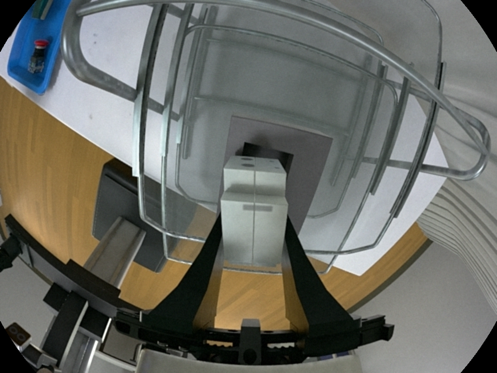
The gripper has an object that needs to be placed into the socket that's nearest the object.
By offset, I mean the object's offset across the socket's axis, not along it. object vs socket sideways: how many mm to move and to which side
5 mm, right
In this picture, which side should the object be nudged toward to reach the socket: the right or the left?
It should be nudged toward the right.
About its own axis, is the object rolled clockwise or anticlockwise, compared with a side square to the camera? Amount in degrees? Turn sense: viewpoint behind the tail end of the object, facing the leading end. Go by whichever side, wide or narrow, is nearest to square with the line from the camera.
clockwise, 1°
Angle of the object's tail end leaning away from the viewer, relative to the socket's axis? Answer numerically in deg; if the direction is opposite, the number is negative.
-4
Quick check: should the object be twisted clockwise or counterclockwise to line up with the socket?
clockwise
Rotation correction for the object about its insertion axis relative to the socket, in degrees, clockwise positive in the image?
+10
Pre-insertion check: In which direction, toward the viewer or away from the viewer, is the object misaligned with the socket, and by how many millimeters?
Away from the viewer, 2 mm
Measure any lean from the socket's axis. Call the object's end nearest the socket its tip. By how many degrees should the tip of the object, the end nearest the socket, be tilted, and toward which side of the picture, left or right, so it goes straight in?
4° to the left
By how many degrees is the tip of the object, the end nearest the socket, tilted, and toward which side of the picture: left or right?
4° to the right
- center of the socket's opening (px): (259, 192)
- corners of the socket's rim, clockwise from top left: (244, 141), (295, 151), (270, 232), (228, 227)
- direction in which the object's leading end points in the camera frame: [0.03, -0.40, 0.92]
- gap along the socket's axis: 7 mm
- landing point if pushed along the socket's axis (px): (253, 196)
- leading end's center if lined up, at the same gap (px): (260, 196)
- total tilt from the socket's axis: 5°
